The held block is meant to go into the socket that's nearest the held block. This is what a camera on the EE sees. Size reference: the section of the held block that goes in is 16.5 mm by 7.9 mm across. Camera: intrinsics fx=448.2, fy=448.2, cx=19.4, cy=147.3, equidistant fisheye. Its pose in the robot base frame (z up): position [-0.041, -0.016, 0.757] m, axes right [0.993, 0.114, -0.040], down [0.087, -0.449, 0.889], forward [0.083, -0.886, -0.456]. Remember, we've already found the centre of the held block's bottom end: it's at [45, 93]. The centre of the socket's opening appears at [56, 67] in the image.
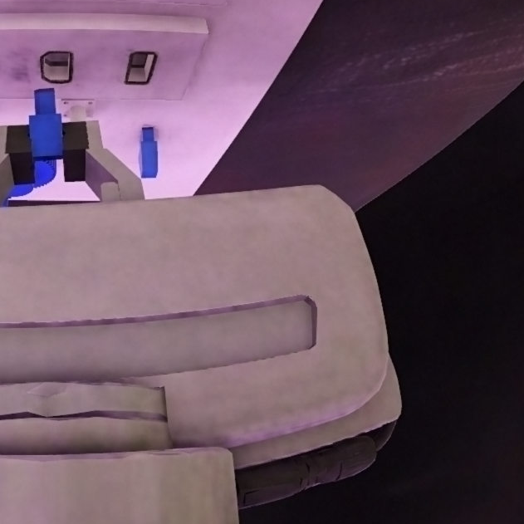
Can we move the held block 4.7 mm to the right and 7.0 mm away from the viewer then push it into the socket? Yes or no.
No. Tilt the held block's rear end 4° to the left and 20° toward the viewer, pivoting on its leading end. Turn it 4° clockwise, as seen from its rear end. Then make that move, and push it straight in.
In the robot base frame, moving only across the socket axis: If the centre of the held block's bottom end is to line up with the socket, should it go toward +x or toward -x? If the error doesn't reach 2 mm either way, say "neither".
+x
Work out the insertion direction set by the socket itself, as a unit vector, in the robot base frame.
[0.00, 0.00, -1.00]
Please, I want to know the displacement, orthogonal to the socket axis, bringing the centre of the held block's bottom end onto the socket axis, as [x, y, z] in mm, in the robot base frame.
[5.8, -6.0, 0.0]
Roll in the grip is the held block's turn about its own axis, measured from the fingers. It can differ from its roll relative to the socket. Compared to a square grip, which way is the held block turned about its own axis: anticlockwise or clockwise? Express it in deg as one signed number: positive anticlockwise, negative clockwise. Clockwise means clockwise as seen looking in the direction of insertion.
2
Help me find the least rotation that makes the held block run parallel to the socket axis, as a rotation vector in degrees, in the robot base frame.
[-19, -7, 0]
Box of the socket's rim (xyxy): [44, 53, 69, 81]
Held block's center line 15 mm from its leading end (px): [47, 130]
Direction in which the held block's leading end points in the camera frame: [-0.04, -0.99, 0.12]
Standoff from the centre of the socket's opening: 18.1 mm
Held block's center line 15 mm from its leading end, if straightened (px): [44, 125]
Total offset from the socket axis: 8.4 mm
